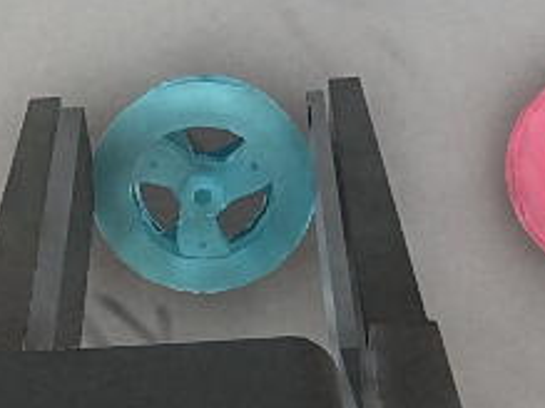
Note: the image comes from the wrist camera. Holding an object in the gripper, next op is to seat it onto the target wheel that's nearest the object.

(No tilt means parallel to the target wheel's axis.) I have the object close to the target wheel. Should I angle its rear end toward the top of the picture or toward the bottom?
Top

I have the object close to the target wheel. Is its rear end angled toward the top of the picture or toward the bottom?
Bottom

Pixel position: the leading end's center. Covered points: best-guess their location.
[203, 180]

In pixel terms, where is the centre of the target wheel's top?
[204, 183]

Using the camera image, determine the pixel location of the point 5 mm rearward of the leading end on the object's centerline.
[202, 197]

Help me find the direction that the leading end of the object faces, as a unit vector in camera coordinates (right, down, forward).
[0.00, -0.29, 0.96]

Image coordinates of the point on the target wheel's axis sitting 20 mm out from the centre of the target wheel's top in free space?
[200, 187]

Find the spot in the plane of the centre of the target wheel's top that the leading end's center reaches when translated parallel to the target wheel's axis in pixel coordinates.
[204, 179]
